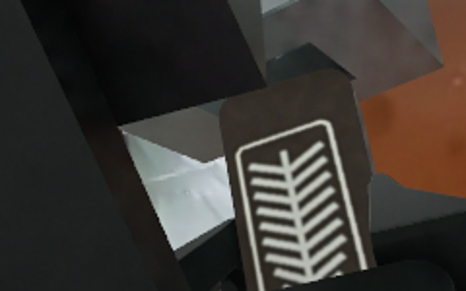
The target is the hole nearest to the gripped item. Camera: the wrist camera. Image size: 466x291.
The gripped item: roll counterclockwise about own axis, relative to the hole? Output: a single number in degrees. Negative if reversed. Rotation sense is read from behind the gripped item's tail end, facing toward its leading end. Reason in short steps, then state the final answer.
Across its leading end, its midline runs from (234, 110) to (343, 80)
Matched to the hole, that would run from (241, 114) to (338, 74)
So it's rolled about 18° clockwise
So: -18

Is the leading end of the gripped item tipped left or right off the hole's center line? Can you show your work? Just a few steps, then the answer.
Leading end at (288, 95)
30 mm back along its center line: (312, 202)
If it were straight, that would be at (307, 200)
The difference has a component of 4.5 px right
At about 3.93 px/mm, that's 4.5 / 3.93 = 1.1 mm
Its tail end leans asin(1.1 / 30) = 2° that way, so its leading end points left
So: Left

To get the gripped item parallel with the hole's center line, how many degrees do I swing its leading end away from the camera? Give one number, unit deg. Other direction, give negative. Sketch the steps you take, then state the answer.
Leading end at (288, 95)
30 mm back along its center line: (312, 202)
If it were straight, that would be at (307, 200)
The difference has a component of 3.4 px away from the camera
At about 1.27 px/mm, that's 3.4 / 1.27 = 2.7 mm
Its tail end leans asin(2.7 / 30) = 5° that way, so its leading end points towards the camera
So: 5
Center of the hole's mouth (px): (271, 88)
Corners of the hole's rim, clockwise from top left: (182, 99), (309, 41), (357, 78), (239, 127)
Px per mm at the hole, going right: 3.7
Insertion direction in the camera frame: [-0.17, -0.92, 0.35]
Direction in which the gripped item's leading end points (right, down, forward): [-0.21, -0.94, 0.27]
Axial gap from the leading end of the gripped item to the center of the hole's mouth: 2.9 mm
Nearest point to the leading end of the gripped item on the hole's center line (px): (272, 98)
